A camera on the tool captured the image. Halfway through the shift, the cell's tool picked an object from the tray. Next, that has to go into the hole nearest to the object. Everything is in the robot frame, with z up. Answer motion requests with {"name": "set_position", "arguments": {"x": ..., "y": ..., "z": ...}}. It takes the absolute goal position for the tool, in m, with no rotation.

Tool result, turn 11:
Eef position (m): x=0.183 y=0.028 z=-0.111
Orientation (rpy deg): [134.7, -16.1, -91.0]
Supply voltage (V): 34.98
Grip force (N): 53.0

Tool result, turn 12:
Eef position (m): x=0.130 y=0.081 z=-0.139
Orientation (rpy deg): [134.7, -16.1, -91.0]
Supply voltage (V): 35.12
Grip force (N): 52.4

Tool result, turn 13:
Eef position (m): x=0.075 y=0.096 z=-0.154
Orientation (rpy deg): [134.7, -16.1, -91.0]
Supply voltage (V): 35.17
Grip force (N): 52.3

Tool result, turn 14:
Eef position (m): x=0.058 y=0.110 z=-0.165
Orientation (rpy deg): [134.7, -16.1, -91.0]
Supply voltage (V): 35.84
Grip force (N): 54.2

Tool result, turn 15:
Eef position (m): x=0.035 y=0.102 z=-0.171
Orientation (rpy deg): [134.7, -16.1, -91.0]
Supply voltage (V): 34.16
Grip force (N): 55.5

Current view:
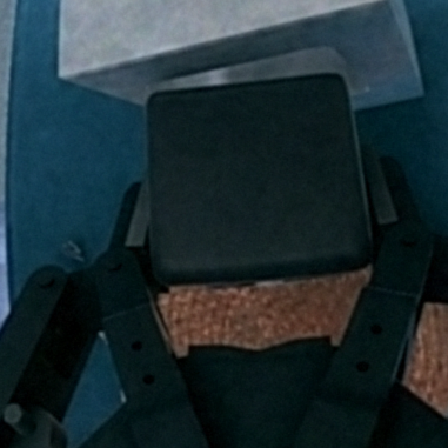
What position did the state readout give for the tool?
x=0.035 y=0.102 z=-0.171
